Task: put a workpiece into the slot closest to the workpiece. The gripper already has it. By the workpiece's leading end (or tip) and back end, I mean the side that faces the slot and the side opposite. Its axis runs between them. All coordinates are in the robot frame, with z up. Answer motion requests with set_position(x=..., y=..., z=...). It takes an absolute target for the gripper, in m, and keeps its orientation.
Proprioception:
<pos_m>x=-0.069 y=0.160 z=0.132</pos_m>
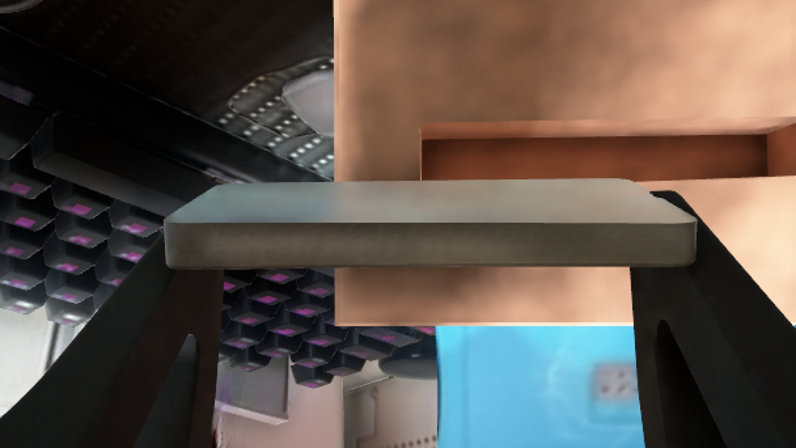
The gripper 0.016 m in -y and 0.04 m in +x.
set_position(x=-0.029, y=0.144, z=0.132)
